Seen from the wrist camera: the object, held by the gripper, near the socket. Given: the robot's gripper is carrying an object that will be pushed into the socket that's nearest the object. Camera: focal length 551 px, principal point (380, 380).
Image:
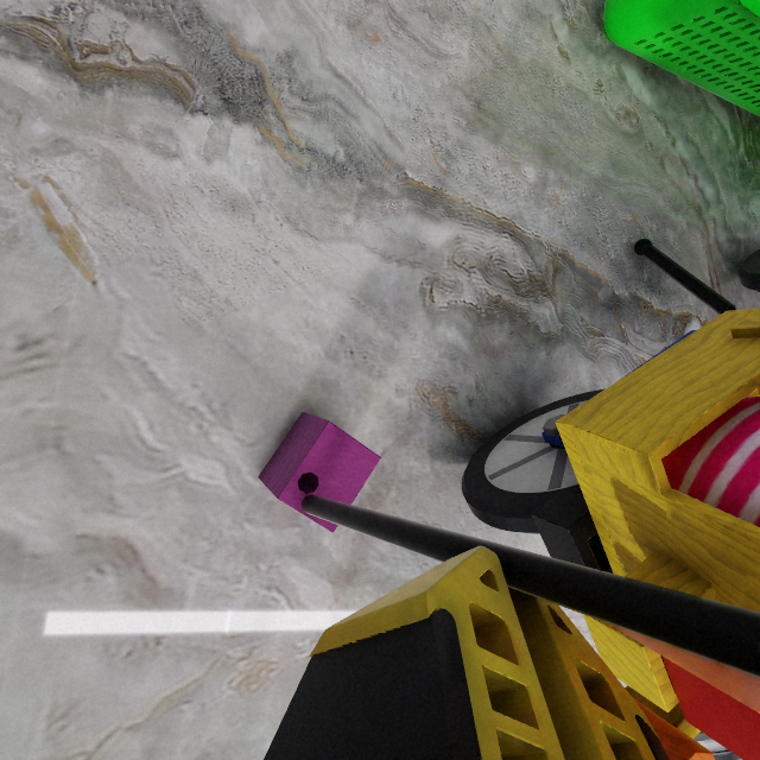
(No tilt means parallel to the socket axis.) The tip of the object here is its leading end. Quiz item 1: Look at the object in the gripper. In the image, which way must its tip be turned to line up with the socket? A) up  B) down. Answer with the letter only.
A
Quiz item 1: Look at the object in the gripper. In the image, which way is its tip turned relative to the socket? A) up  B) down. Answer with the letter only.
B
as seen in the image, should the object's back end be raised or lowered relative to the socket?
it should be lowered.
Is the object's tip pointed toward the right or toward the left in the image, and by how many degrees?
Toward the left, 4°
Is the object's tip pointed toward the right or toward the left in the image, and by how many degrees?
Toward the left, 4°
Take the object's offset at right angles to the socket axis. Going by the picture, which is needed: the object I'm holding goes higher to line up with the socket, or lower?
higher
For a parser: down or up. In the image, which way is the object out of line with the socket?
down
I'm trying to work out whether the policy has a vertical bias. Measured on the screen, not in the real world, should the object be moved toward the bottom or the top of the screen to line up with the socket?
Top
